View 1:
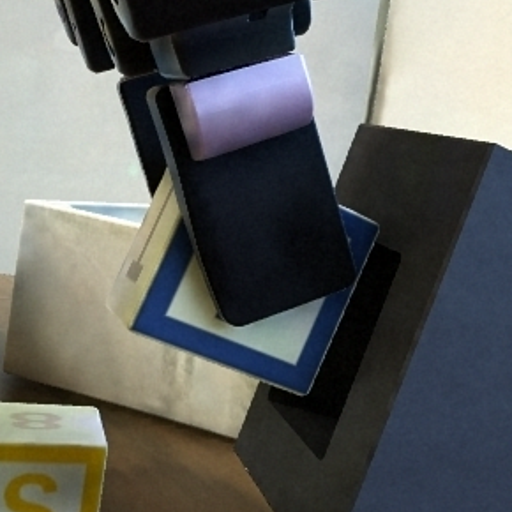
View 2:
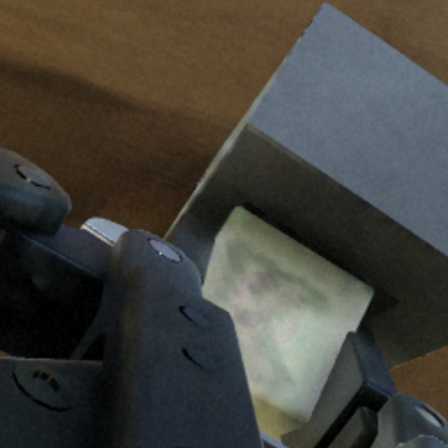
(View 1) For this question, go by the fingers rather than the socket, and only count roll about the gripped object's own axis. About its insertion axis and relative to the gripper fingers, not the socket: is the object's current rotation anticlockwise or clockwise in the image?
anticlockwise
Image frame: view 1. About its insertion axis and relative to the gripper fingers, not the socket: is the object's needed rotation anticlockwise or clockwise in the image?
clockwise
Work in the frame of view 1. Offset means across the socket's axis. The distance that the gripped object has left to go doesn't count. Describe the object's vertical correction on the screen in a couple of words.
Move it down
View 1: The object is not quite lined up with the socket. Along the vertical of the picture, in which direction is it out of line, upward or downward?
Upward
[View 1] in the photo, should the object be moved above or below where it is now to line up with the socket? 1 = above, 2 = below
2
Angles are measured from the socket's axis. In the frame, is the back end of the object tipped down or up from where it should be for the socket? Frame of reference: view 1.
up
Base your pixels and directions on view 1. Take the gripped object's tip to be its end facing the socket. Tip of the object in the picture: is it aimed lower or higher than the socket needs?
lower
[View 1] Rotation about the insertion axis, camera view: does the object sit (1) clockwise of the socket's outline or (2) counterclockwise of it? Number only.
2
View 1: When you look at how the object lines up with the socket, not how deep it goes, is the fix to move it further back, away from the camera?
No
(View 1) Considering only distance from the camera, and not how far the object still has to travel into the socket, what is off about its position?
It is too far from the camera
